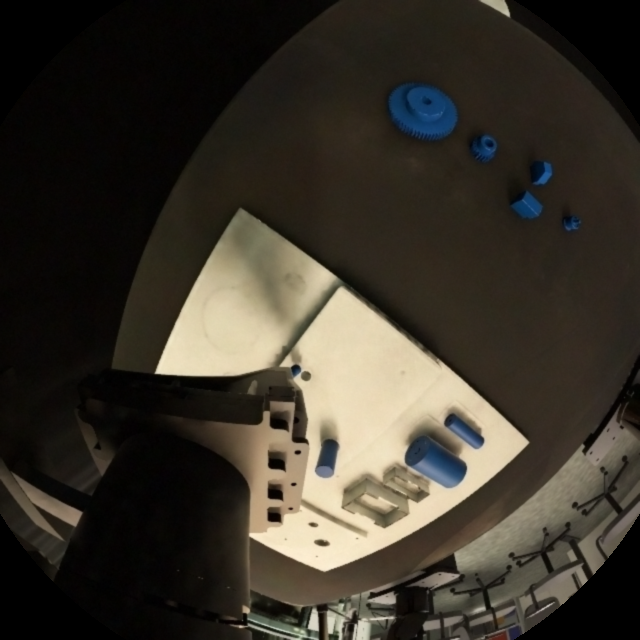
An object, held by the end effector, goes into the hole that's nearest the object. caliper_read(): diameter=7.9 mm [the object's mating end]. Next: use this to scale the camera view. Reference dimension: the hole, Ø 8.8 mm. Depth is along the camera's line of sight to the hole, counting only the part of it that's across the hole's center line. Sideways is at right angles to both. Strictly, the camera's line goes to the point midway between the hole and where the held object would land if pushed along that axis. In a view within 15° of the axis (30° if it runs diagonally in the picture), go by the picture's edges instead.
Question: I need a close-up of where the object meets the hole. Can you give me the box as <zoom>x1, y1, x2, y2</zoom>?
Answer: <zoom>250, 310, 350, 410</zoom>
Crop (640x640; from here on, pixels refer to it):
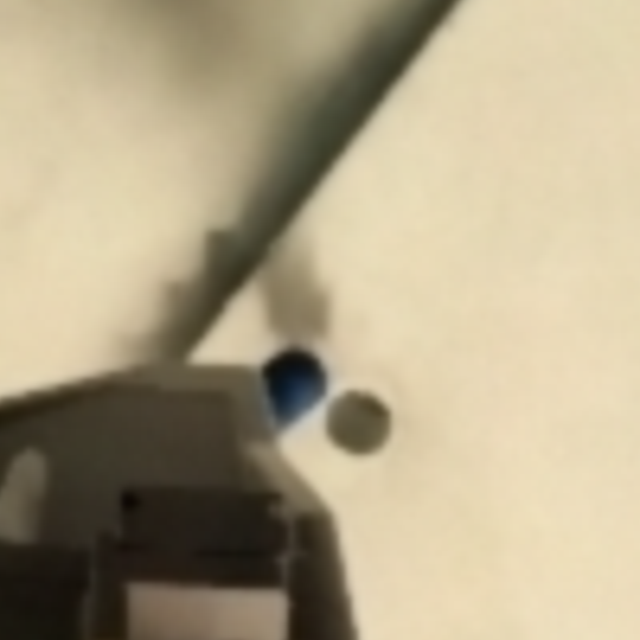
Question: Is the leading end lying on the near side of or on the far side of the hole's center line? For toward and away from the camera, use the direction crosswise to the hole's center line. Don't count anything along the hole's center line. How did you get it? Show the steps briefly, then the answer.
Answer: Leading end at (298,377), hole at (357,423)
Gap along the axis ≈ 6.7 mm
Pushed straight in, it lands at (311,358)
Its miss has a component of 32.2 px to the near side
Scale that way ≈ 7.03 px/mm
Offset = 32.2 / 7.03 = 4.6 mm
=> Near side
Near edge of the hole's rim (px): (374,396)
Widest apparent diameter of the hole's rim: 70 px
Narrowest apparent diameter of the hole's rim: 62 px
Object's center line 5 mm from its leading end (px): (282,391)
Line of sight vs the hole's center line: 26°
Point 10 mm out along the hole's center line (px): (340,455)
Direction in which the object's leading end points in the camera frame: [0.32, -0.17, 0.93]
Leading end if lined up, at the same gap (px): (346,444)
